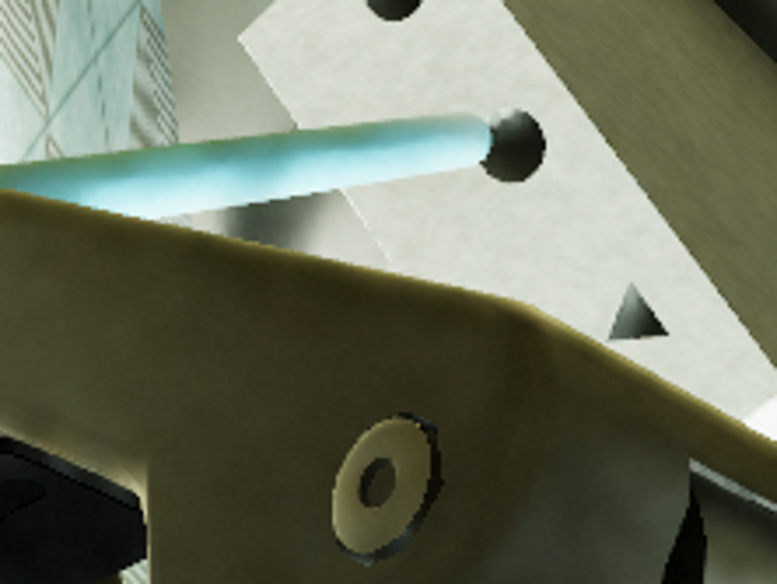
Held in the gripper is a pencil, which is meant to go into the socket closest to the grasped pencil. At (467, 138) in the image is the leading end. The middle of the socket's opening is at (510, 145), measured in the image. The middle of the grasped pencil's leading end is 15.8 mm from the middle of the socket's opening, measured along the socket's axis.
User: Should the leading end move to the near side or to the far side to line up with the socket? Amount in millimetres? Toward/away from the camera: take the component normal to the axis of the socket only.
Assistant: Far side, 2.1 mm
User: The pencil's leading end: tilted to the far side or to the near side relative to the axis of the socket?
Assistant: Far side
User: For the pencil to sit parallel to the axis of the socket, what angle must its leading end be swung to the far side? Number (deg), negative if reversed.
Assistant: -4
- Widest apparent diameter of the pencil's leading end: 56 px
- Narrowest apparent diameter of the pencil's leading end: 52 px
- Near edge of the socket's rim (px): (546, 146)
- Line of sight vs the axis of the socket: 26 degrees
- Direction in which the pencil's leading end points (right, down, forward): [0.58, -0.02, 0.81]
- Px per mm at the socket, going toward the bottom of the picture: 7.9
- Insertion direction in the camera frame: [0.64, 0.04, 0.77]
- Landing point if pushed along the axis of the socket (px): (525, 139)
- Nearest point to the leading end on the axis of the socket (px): (452, 145)
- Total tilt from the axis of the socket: 5 degrees
